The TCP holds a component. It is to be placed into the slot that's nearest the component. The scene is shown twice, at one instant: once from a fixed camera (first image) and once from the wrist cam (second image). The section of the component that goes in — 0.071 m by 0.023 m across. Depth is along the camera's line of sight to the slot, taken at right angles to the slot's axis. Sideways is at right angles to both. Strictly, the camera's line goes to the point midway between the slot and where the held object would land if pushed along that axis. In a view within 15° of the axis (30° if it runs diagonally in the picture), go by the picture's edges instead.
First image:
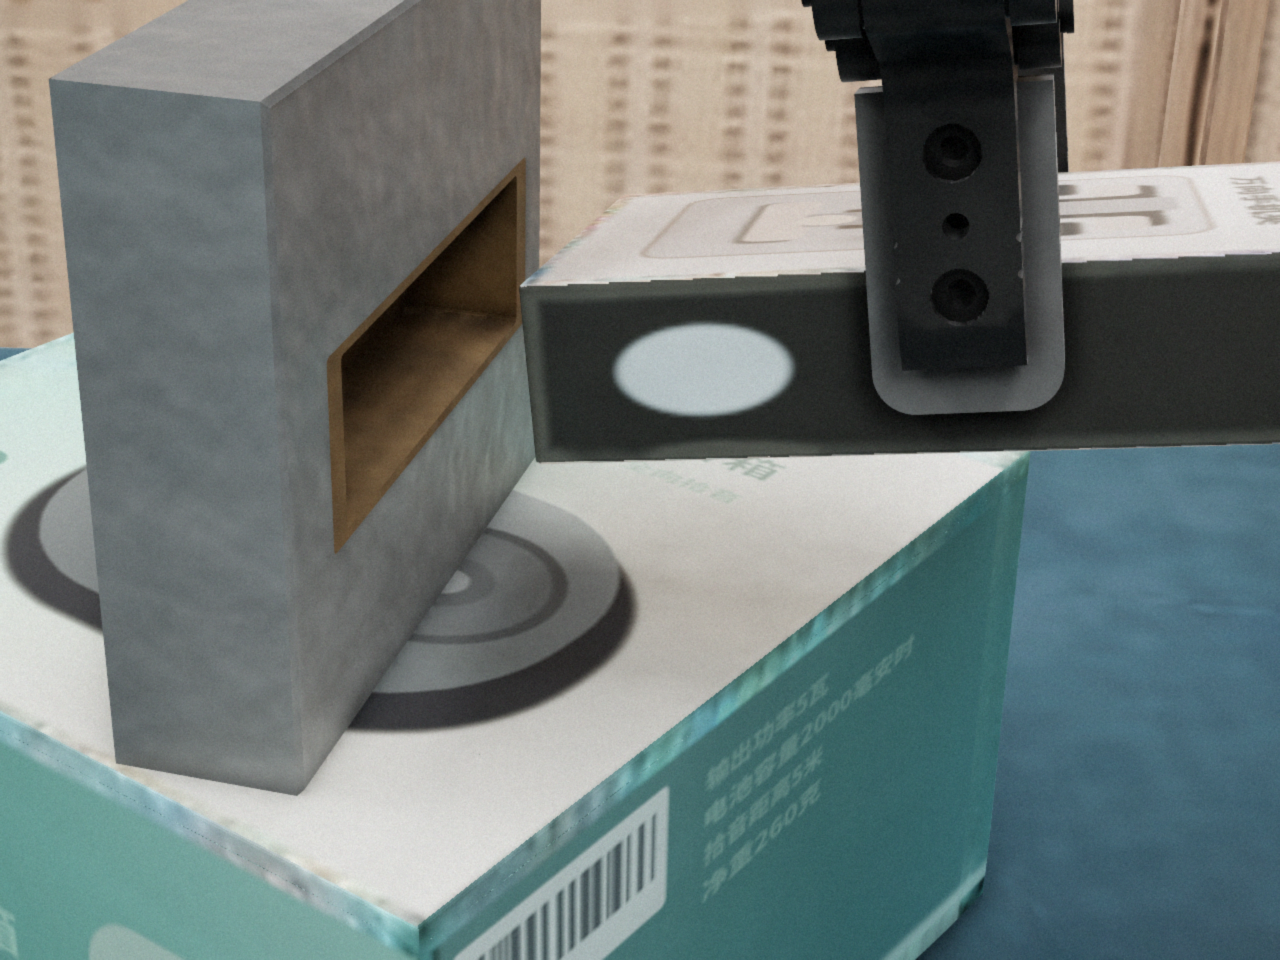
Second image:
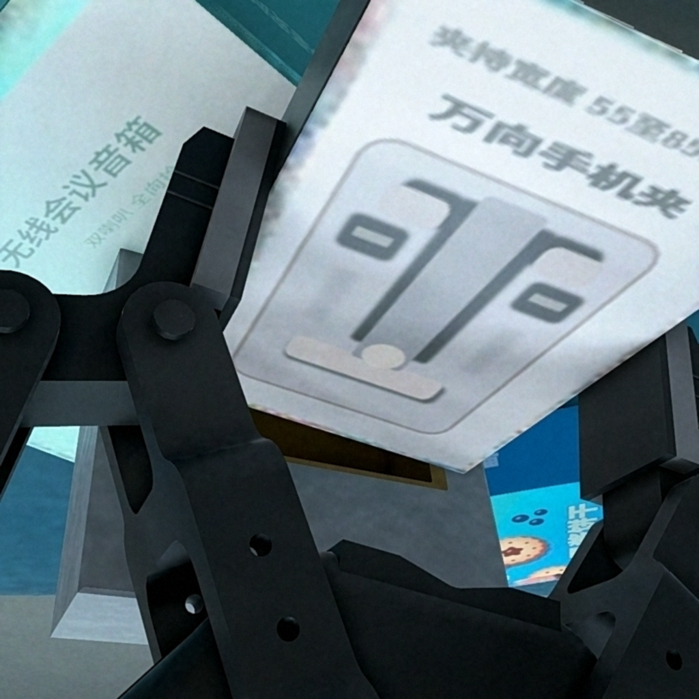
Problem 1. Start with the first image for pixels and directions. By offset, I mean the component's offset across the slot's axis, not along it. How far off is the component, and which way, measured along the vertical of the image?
5 mm toward the top
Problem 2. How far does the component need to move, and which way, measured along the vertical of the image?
5 mm toward the bottom
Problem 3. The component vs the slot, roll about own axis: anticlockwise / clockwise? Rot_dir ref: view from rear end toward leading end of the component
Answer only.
Clockwise
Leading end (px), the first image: (582, 316)
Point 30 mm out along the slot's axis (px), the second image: (358, 348)
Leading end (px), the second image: (330, 387)
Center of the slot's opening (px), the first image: (439, 337)
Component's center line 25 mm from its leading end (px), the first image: (761, 308)
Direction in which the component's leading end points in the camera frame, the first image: [-0.98, 0.03, 0.19]
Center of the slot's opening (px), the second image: (303, 417)
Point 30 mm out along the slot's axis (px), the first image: (645, 363)
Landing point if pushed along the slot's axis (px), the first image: (445, 299)
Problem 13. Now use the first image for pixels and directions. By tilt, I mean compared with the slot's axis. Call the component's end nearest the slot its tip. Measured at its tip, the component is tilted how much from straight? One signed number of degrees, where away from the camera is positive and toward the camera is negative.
-2°
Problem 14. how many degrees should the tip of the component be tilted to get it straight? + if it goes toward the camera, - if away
-2°
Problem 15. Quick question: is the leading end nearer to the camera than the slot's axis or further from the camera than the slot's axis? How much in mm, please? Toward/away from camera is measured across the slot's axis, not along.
1 mm further
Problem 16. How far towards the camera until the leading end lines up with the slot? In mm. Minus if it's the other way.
+1
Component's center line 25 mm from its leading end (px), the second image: (373, 333)
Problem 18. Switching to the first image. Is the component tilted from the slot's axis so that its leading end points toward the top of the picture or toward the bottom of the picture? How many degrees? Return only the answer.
10 degrees down
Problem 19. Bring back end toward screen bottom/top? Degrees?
Toward screen bottom, 10°
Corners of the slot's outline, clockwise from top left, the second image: (164, 347), (419, 405), (432, 483), (158, 432)
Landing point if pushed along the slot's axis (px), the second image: (294, 431)
